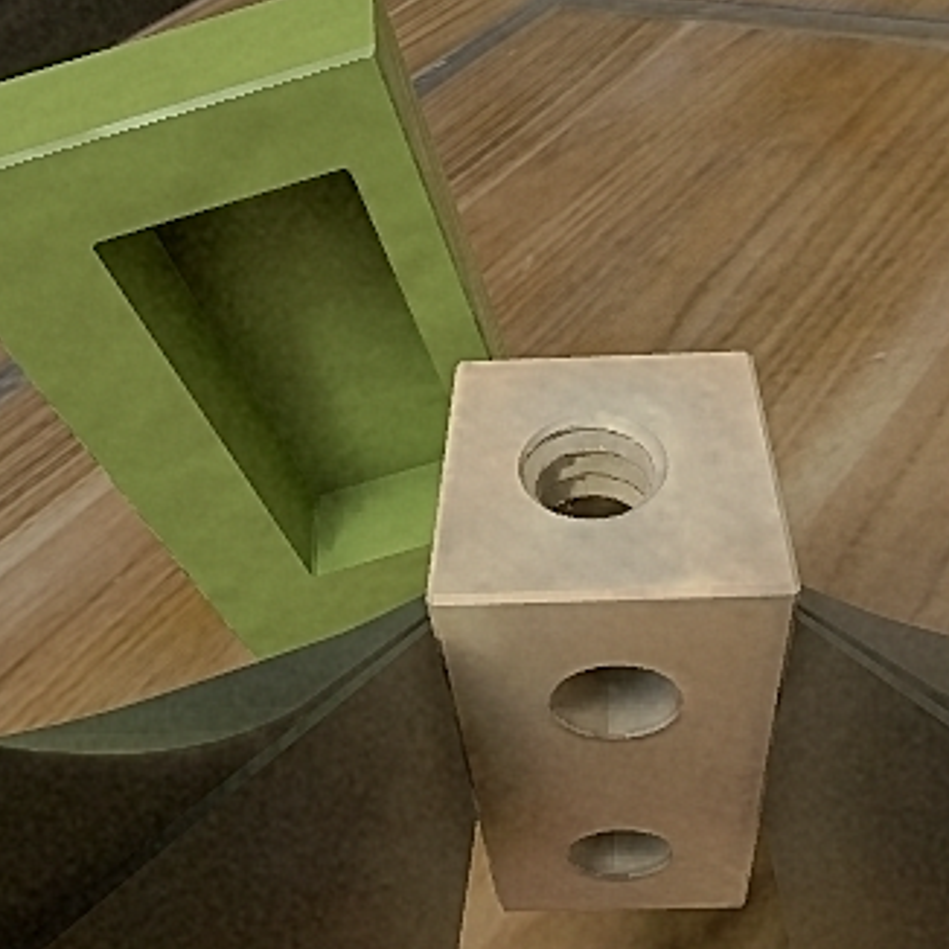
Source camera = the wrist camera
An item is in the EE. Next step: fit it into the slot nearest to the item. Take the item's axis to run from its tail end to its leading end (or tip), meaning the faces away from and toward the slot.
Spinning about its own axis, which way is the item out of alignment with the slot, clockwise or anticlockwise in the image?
It's out clockwise.

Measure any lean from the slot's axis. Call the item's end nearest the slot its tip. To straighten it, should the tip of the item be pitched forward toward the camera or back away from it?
The tip should be pitched back away from the camera.

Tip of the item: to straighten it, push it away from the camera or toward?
Away

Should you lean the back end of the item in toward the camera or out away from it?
toward

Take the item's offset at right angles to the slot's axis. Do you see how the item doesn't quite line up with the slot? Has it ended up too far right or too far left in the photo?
It's ended up too far right.

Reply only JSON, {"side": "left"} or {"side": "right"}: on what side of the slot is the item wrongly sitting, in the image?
{"side": "right"}

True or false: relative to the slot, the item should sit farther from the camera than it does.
False

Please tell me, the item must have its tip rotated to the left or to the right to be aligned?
To the left.

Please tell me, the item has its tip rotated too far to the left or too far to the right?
Too far to the right.
